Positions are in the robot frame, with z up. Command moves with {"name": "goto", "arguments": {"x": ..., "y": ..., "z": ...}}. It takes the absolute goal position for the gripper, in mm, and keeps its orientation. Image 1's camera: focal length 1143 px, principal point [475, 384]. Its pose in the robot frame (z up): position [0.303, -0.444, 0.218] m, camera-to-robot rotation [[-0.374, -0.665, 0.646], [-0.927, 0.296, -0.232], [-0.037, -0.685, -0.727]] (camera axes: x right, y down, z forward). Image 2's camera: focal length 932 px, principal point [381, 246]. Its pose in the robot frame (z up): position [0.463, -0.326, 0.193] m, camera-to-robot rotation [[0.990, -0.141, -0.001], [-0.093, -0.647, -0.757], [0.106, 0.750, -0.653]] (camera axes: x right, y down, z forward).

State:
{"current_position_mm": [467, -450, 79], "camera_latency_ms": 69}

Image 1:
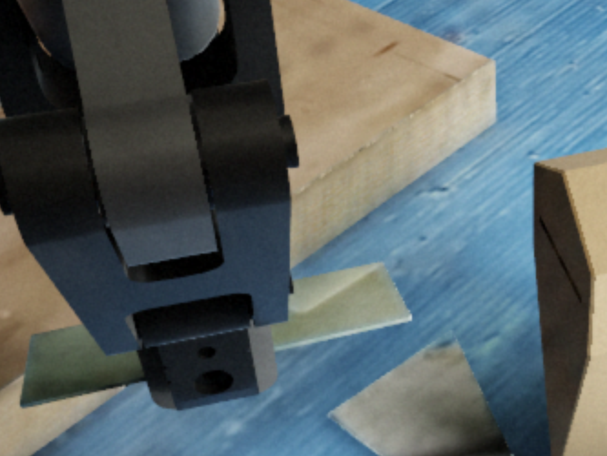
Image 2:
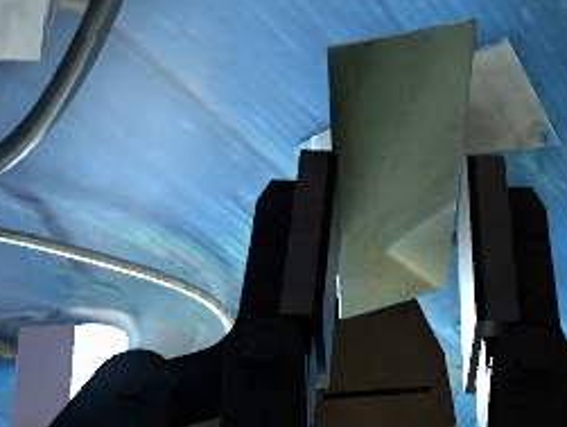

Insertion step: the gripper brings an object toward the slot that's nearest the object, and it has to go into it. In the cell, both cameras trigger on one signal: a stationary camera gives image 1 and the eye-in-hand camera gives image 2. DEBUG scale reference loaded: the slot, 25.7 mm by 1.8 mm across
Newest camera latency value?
69 ms

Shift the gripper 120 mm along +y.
{"name": "goto", "arguments": {"x": 467, "y": -330, "z": 79}}
